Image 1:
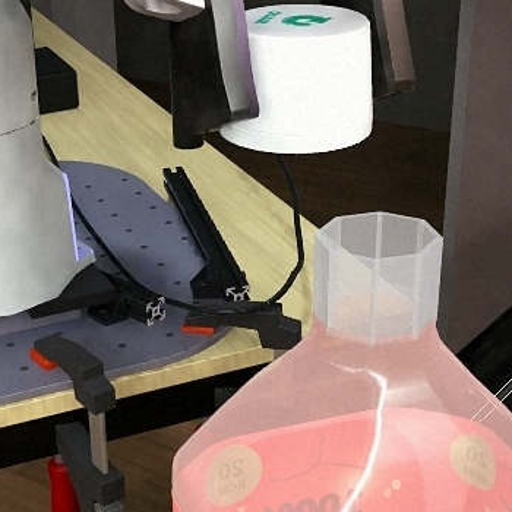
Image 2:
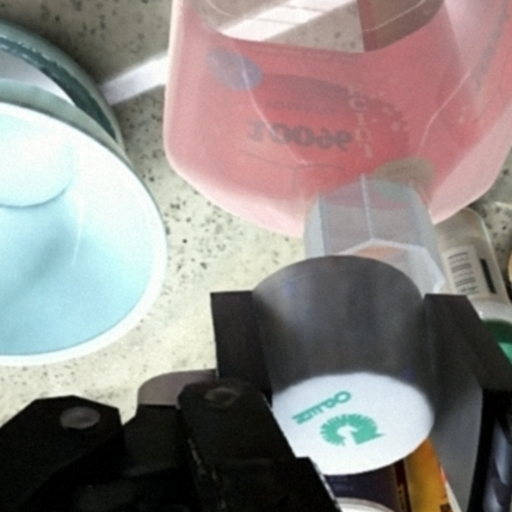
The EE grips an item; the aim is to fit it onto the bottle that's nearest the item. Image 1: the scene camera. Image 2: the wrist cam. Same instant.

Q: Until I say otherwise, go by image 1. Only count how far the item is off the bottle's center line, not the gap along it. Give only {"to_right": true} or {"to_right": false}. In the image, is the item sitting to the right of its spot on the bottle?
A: {"to_right": false}
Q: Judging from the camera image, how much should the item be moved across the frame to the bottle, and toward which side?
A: 18 mm toward the right
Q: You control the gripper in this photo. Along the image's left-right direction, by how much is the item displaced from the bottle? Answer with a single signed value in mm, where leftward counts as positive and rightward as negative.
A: +18 mm
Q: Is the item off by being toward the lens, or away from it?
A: Away from the lens, 6 mm.
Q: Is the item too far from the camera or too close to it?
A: Too far from the camera, by 6 mm.
